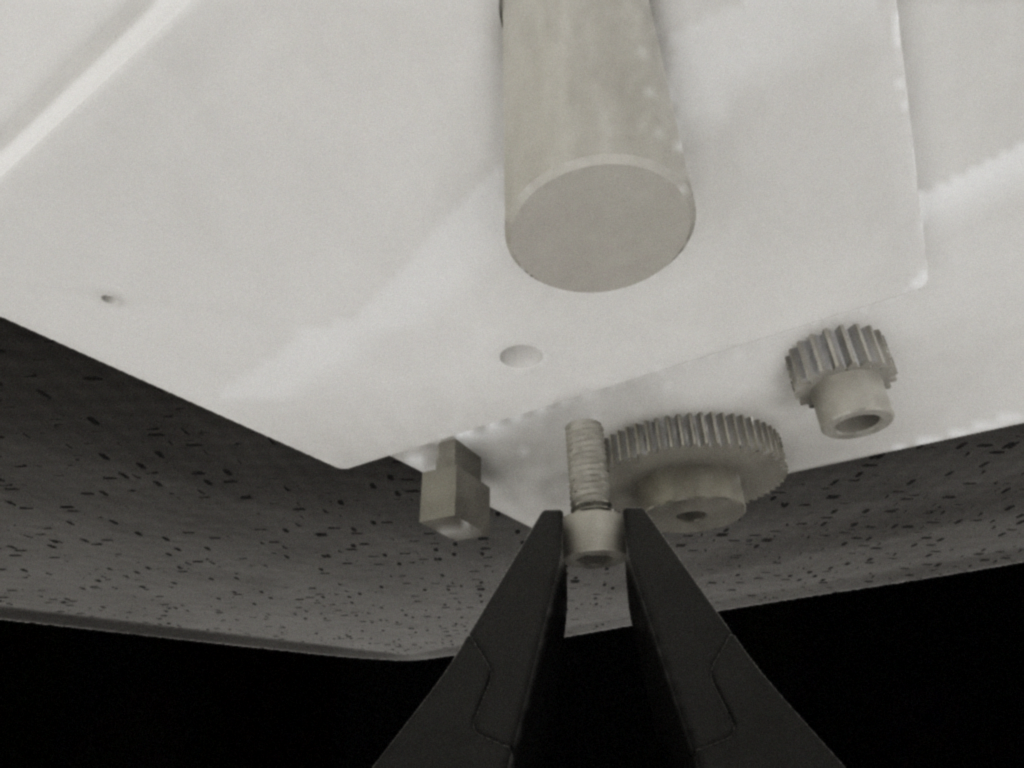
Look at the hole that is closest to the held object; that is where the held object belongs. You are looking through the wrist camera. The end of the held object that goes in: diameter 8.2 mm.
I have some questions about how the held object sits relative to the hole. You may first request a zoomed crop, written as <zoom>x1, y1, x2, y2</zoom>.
<zoom>420, 250, 710, 540</zoom>
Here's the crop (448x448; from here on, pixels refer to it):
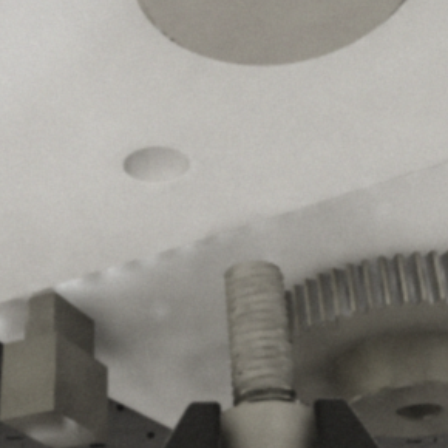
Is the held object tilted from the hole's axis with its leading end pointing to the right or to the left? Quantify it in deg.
0°
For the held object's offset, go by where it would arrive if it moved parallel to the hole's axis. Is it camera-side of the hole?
No.
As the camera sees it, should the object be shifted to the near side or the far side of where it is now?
the near side
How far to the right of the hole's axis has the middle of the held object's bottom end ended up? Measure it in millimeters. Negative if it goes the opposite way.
12.5
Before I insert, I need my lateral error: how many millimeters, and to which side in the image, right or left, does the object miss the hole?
12.5 mm, right
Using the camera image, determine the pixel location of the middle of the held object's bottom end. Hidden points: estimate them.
[253, 274]
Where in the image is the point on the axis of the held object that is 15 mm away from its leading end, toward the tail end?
[262, 376]
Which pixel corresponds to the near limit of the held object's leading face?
[253, 260]
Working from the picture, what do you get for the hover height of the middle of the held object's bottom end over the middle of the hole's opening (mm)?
12.6
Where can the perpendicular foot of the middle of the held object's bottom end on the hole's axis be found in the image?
[158, 246]
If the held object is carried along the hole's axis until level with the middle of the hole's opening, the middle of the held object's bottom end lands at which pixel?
[247, 196]
